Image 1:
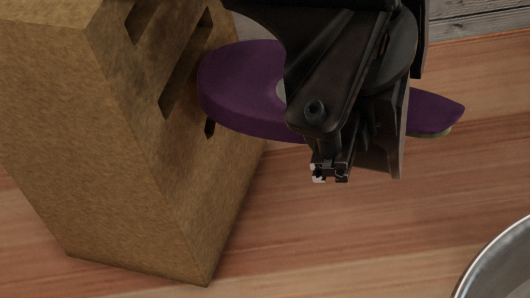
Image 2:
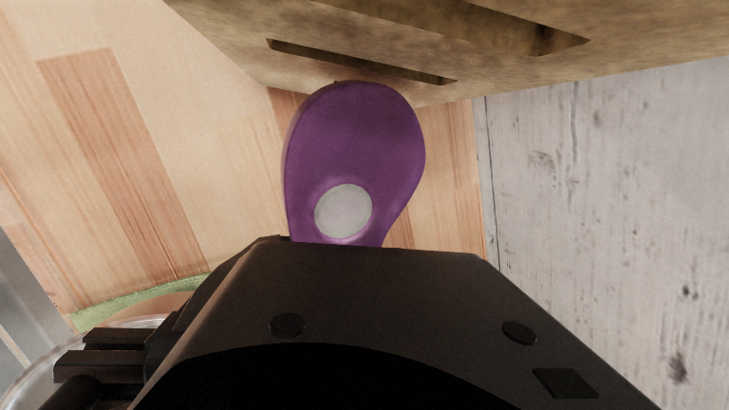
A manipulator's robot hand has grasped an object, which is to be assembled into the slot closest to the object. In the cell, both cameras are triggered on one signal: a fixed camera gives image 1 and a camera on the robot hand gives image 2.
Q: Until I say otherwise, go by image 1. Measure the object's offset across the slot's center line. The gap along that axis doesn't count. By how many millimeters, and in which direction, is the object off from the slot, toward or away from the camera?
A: 6.4 mm away from the camera
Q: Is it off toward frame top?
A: No
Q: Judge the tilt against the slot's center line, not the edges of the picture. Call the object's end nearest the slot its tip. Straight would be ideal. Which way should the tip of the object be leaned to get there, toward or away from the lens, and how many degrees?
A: Away from the lens, 11°
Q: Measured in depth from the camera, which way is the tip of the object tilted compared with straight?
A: Toward the camera
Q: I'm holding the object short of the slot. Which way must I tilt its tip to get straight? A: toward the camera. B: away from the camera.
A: B
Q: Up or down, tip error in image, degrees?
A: Up 3°
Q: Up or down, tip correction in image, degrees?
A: Down 3°
